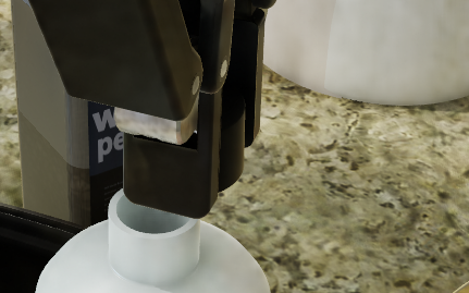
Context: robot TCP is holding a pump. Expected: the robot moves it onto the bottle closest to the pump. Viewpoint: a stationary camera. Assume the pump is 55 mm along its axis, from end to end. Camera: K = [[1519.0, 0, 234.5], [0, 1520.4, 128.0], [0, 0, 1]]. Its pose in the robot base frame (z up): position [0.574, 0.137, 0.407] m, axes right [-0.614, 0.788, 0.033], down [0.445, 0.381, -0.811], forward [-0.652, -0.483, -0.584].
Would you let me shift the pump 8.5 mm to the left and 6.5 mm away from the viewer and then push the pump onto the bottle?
Yes. It's already straight, so go ahead.

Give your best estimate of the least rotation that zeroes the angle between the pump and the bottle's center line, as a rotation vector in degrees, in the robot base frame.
[-1, 0, 0]

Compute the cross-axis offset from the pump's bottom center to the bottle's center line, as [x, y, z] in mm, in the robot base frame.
[0.3, -10.7, 0.0]

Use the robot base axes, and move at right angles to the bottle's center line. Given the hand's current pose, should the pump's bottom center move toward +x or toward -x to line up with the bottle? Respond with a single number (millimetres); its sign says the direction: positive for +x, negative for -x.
0.3

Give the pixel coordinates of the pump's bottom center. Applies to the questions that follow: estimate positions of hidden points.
(188, 165)

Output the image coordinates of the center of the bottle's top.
(154, 208)

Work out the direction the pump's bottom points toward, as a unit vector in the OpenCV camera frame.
[-0.02, 0.82, 0.57]

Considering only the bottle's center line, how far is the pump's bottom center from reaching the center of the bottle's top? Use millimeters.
19.1 mm

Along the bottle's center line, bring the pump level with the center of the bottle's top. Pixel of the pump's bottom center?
(187, 224)

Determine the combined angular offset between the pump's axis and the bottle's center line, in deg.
1°
